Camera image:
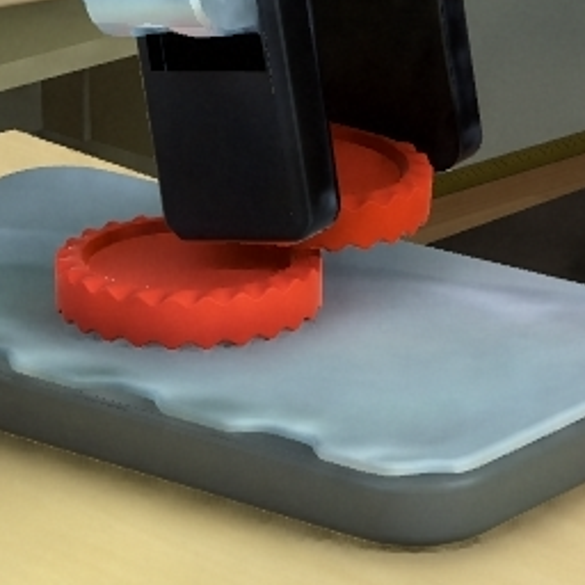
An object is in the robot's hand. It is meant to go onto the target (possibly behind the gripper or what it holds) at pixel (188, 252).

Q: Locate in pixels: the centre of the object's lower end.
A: (298, 206)
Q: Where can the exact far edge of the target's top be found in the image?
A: (190, 210)
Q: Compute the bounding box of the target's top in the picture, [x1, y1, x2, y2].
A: [55, 210, 320, 297]
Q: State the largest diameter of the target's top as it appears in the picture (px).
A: 265 px
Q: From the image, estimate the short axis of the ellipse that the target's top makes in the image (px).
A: 86 px
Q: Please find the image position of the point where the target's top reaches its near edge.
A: (187, 297)
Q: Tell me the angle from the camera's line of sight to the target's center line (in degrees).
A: 71.1°
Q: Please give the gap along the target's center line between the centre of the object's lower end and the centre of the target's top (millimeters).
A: 2.3 mm
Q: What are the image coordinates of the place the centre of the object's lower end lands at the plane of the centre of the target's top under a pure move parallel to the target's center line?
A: (298, 224)
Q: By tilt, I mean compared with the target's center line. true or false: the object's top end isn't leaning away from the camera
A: true
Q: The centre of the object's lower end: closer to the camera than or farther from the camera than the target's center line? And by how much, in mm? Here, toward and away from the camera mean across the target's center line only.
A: farther, 10.4 mm
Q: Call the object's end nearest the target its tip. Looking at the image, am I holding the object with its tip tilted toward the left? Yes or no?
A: Yes
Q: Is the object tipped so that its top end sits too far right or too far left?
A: right
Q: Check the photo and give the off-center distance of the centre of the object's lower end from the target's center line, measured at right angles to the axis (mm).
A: 16.9 mm
